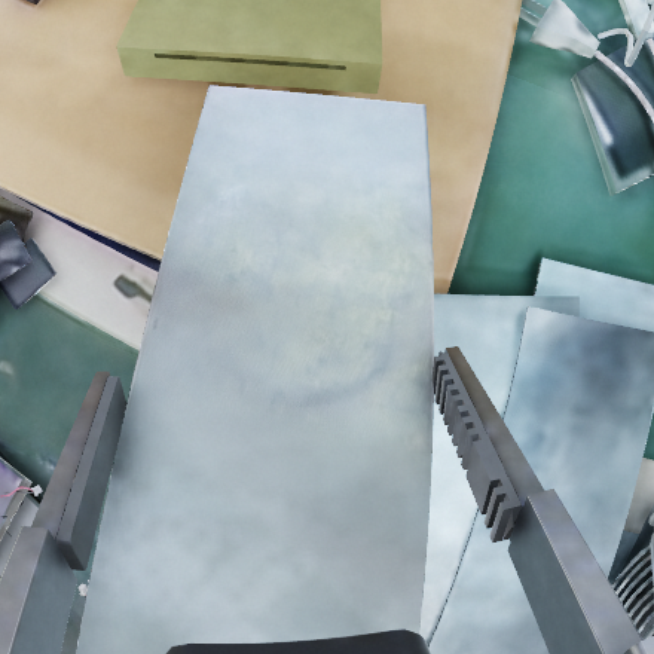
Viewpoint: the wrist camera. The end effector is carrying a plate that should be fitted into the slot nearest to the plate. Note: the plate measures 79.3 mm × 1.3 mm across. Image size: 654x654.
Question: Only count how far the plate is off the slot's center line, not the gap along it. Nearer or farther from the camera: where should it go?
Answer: farther

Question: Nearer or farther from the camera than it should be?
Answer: nearer

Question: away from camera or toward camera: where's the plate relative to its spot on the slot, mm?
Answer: toward camera, 15 mm

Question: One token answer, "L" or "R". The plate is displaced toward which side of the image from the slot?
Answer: R
